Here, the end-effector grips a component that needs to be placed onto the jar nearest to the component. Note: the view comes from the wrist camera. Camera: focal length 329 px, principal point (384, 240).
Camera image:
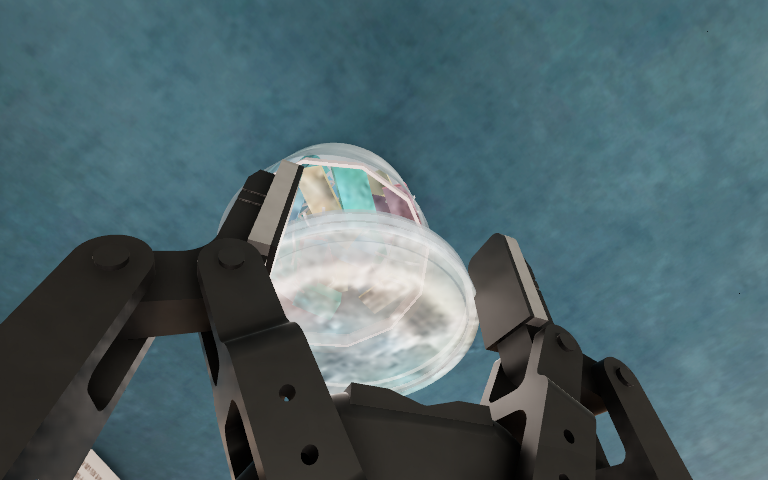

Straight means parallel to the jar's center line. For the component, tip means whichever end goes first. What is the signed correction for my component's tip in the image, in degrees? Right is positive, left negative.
3°
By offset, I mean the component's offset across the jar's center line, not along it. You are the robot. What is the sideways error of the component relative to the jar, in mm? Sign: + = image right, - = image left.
+14.0 mm
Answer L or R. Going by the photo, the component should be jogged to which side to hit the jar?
L
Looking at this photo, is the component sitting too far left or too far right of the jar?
It's sitting too far right.
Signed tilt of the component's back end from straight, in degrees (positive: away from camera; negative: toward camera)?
+13°
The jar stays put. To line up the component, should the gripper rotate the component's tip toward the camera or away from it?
Rotate the tip 13° away from the camera.
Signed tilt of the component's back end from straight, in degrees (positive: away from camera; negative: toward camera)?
+13°
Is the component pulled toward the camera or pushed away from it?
pushed
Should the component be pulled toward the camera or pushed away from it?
pulled
